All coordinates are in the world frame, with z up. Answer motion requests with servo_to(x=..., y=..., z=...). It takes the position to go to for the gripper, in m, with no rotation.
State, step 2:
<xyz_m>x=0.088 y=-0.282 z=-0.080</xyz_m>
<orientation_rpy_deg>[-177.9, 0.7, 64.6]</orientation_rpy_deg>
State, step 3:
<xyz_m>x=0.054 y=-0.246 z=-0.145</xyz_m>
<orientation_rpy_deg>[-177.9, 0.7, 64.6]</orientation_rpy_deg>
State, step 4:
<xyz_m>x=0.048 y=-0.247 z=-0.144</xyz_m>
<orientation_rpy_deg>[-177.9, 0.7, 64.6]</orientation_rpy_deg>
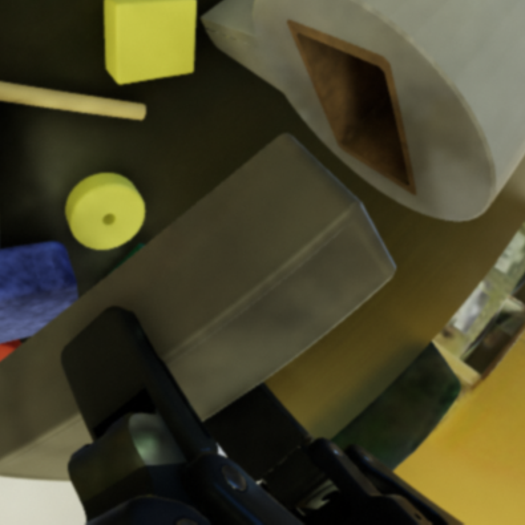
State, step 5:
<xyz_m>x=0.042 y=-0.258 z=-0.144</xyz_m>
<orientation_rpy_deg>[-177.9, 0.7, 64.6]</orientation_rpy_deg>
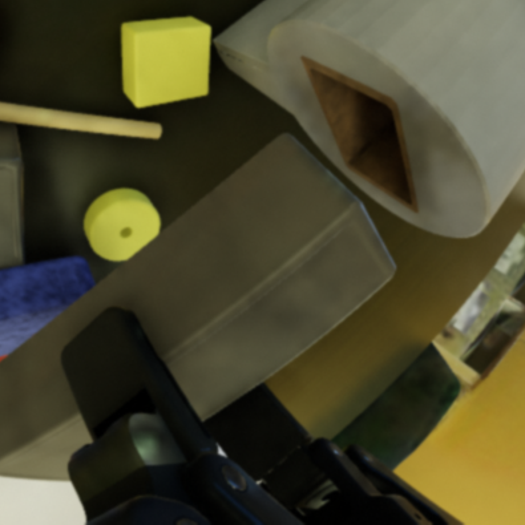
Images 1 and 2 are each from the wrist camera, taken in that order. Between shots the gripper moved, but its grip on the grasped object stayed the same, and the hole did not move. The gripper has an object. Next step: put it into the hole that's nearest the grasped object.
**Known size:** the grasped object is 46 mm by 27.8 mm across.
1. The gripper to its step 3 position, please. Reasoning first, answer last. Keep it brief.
Now at x=0.042 y=-0.258 z=-0.144
Move by x=0.012 y=0.012 z=-0.001
x: 0.042 + 0.012 = 0.054
y: -0.258 + 0.012 = -0.246
z: -0.144 - 0.001 = -0.145
So: servo_to(x=0.054, y=-0.246, z=-0.145)

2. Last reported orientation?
[-177.9, 0.7, 64.6]
